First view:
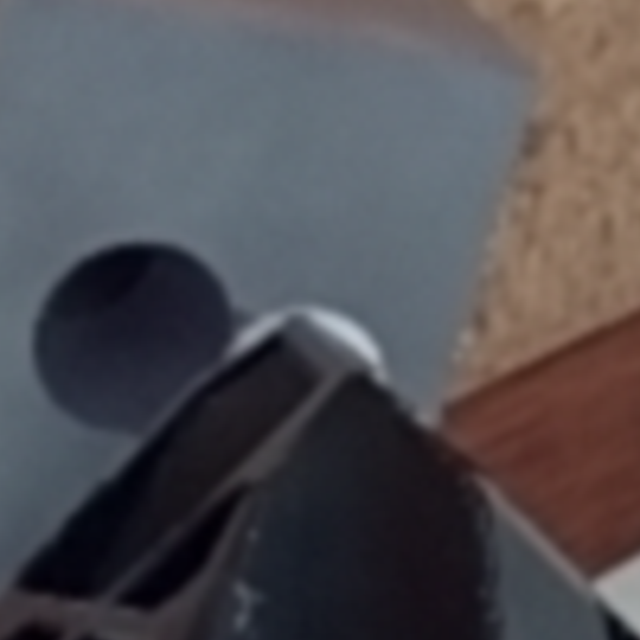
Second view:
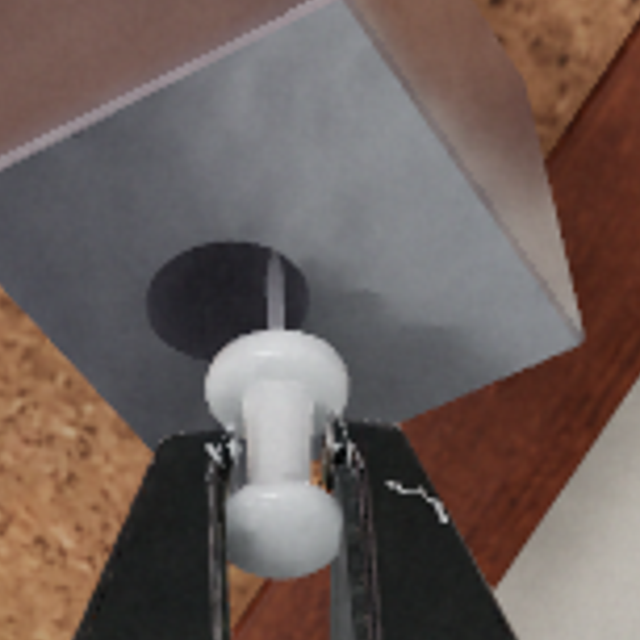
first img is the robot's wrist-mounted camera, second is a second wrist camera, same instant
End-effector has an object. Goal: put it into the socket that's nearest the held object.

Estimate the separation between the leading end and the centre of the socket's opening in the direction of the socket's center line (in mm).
0
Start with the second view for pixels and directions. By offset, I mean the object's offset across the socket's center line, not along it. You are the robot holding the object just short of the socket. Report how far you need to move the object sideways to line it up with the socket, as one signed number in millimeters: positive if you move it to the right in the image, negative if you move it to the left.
-3 mm
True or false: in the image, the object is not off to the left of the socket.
True
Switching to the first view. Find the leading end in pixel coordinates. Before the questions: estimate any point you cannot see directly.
(235, 307)
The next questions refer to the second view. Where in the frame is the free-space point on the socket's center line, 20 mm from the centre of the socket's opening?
(246, 551)
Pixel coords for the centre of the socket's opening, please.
(227, 302)
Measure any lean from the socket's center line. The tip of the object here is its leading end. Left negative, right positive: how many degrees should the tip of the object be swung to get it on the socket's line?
-2.9°
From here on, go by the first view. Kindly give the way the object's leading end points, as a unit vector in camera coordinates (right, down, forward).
[-0.27, -0.34, 0.90]
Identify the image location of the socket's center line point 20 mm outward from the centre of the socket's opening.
(243, 514)
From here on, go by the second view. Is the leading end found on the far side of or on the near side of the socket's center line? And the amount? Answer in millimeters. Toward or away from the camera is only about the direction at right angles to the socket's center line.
4 mm to the near side
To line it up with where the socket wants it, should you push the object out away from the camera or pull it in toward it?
Push out
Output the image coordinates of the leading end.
(274, 248)
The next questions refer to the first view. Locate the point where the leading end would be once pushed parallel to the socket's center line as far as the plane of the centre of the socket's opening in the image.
(235, 307)
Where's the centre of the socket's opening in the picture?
(133, 337)
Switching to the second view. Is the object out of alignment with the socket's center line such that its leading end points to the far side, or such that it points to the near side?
far side
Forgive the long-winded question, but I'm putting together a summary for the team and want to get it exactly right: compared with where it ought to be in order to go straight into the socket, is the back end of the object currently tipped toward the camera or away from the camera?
Toward
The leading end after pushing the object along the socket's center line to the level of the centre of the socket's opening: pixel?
(274, 247)
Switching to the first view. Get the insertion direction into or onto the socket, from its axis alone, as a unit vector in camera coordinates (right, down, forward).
[-0.29, -0.38, 0.88]
